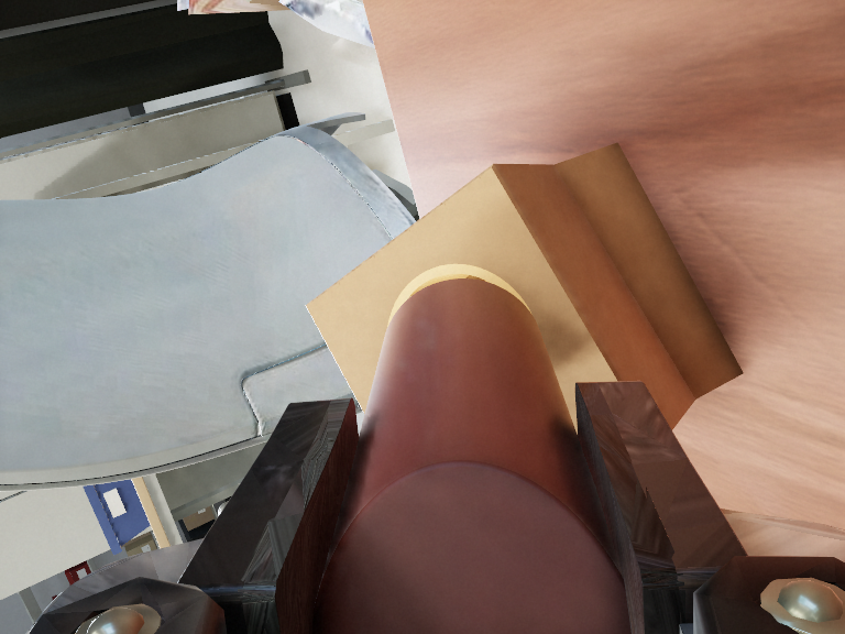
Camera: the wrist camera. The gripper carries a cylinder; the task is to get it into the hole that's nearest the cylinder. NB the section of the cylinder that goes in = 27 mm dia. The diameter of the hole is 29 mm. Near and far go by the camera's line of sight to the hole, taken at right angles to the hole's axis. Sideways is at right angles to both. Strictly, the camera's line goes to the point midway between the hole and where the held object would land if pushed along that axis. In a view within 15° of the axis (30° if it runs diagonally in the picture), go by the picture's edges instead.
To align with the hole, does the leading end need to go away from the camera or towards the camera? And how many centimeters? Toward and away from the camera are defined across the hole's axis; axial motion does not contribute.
0.71 cm away

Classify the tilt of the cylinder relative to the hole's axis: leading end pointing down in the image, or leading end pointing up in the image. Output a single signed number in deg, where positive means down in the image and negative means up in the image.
-18

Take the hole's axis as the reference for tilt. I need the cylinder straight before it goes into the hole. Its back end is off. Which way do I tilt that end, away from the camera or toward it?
Away from the camera.

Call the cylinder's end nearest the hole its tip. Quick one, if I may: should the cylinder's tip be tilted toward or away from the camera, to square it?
Toward
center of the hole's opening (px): (460, 351)
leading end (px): (462, 356)
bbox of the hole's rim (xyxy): [394, 273, 533, 426]
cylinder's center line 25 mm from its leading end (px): (465, 418)
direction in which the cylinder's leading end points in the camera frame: [0.03, -0.29, 0.96]
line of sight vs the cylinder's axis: 20 degrees
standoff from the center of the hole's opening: 1.23 cm
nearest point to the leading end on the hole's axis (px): (428, 365)
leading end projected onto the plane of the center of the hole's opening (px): (493, 342)
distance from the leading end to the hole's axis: 0.71 cm
